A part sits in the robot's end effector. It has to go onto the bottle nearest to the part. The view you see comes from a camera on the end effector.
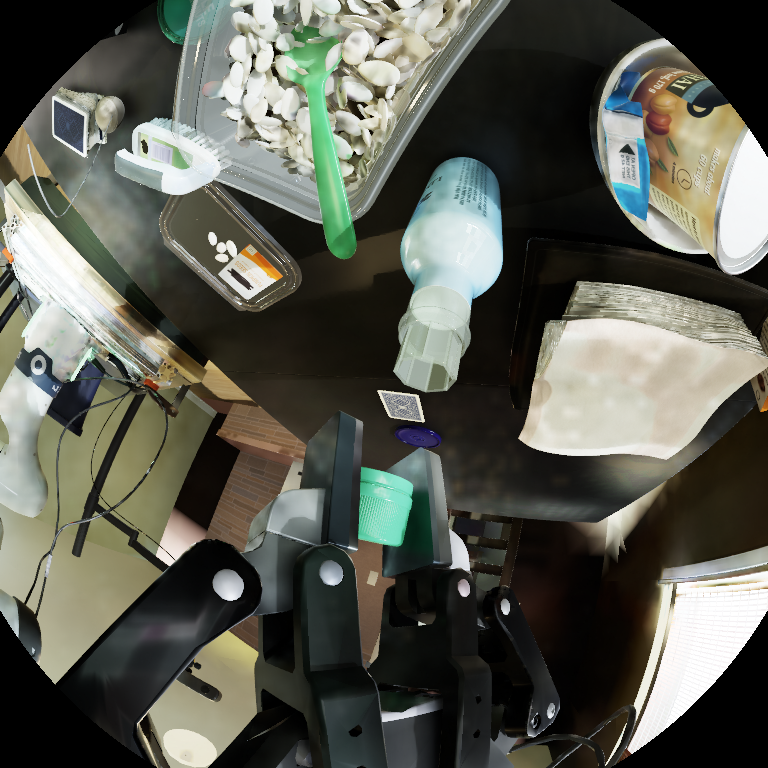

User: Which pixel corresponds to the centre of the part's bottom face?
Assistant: [371, 478]
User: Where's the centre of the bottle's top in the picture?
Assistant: [424, 375]
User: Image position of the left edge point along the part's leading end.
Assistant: [331, 468]
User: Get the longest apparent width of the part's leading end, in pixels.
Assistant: 84 px
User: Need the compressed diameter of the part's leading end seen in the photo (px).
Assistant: 18 px
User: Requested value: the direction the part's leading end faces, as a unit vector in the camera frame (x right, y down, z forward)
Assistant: [0.20, -0.84, 0.50]
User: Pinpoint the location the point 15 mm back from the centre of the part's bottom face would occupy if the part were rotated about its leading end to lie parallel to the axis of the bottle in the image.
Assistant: [357, 526]
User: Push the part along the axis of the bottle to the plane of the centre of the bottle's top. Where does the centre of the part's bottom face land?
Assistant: [400, 381]
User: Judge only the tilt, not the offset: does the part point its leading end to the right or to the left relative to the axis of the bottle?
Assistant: left
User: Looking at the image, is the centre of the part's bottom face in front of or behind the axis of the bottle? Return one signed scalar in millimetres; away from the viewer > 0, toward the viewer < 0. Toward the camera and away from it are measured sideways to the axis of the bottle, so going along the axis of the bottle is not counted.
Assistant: +8
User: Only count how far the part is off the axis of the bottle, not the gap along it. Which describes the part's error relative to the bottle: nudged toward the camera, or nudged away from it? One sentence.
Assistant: It's nudged away from the camera.
